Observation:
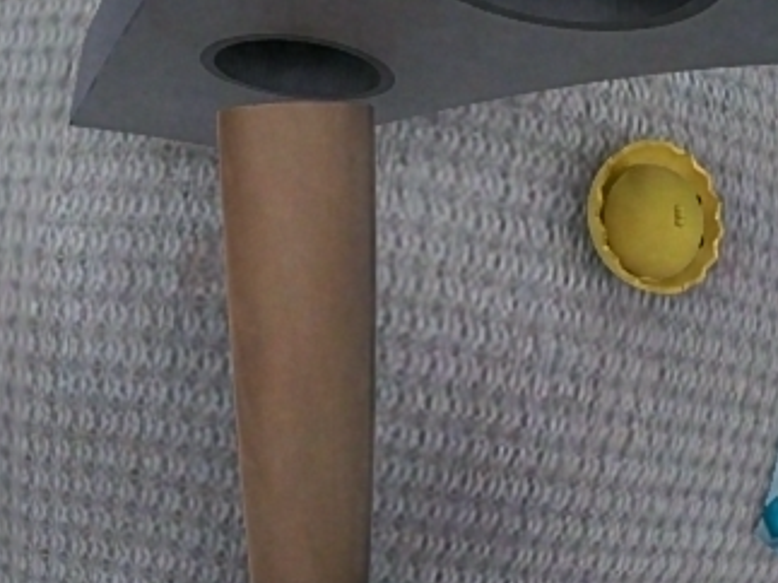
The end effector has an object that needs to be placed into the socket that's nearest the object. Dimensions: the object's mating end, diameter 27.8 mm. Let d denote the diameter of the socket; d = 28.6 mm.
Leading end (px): [295, 107]
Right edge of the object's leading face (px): [374, 106]
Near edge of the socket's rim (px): [301, 41]
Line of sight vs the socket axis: 71°
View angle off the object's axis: 86°
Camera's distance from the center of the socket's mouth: 10.9 cm
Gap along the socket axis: 5 mm
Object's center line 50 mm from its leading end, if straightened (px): [261, 384]
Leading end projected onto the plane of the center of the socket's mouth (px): [299, 79]

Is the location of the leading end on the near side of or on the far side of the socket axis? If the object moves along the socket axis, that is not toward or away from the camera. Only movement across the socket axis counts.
Far side

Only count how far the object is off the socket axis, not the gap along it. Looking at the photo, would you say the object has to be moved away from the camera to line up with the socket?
No

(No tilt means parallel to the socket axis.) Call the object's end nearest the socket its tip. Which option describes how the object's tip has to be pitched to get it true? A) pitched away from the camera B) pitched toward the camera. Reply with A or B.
A

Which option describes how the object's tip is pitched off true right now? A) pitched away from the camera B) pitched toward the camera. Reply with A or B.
B

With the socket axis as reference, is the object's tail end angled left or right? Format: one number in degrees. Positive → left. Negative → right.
-9
